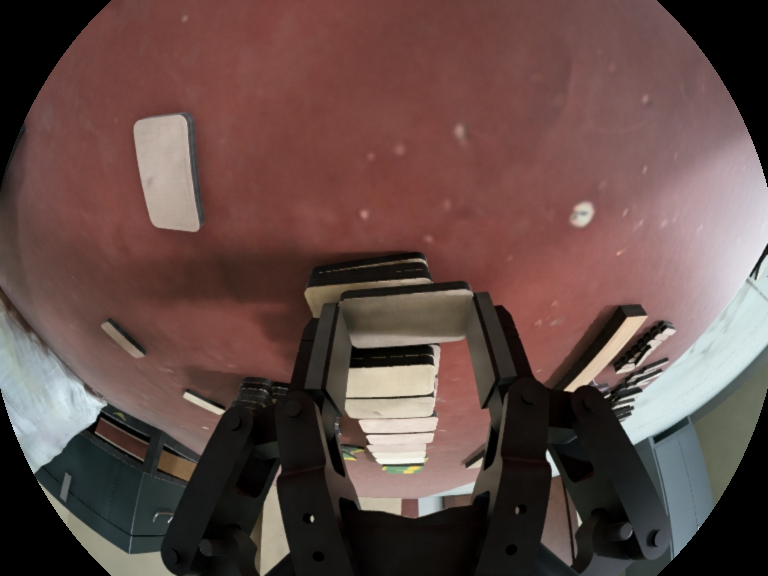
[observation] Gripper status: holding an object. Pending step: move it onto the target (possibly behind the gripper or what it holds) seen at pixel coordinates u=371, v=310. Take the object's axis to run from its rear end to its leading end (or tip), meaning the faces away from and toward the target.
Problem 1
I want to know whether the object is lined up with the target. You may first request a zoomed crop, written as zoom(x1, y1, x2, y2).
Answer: zoom(240, 120, 590, 470)
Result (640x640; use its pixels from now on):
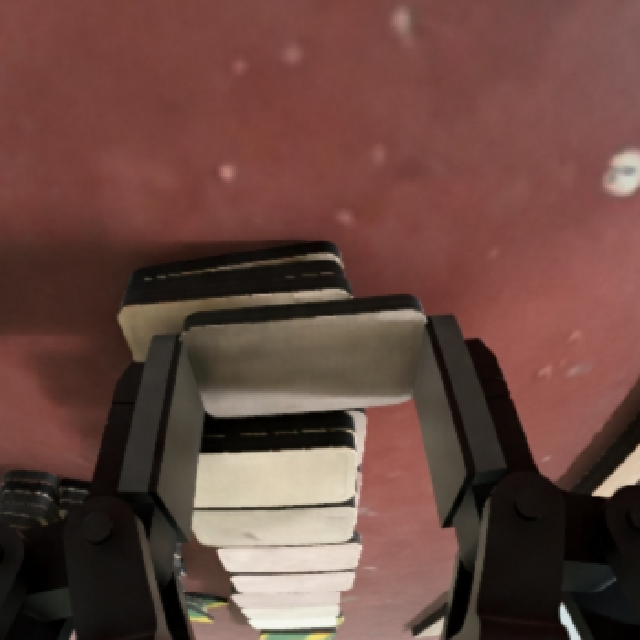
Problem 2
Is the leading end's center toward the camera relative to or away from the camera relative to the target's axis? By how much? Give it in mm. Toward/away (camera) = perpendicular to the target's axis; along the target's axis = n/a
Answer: Away, 0.8 mm
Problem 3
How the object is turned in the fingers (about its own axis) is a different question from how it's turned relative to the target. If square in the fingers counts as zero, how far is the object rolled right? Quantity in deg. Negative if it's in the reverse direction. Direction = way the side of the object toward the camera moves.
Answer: -1
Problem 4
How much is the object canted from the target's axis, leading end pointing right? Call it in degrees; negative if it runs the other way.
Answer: 0
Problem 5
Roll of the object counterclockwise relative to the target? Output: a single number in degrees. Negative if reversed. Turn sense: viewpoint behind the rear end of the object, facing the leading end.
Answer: 0
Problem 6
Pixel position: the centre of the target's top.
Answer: [240, 348]
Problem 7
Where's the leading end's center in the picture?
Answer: [305, 353]
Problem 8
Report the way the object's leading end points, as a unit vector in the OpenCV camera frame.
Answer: [0.02, -0.66, 0.75]
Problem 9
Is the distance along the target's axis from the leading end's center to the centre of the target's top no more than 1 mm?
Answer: Yes
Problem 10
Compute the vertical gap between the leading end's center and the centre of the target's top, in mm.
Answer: 0.5 mm
